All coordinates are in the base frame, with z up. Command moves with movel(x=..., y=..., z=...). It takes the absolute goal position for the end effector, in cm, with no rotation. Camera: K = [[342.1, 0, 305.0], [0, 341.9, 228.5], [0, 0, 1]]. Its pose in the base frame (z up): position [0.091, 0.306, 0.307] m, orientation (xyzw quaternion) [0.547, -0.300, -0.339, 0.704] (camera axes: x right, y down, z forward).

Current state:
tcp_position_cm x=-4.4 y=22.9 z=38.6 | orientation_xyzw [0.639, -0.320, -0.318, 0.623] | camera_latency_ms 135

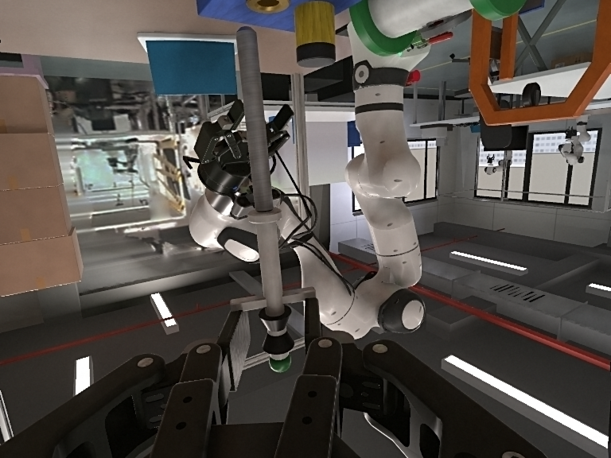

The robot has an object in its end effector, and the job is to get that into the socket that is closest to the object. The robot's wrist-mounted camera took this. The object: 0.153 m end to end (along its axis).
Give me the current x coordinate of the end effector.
-4.4
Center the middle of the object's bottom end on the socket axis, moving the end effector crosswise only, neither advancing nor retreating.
movel(x=-4.1, y=22.0, z=38.6)
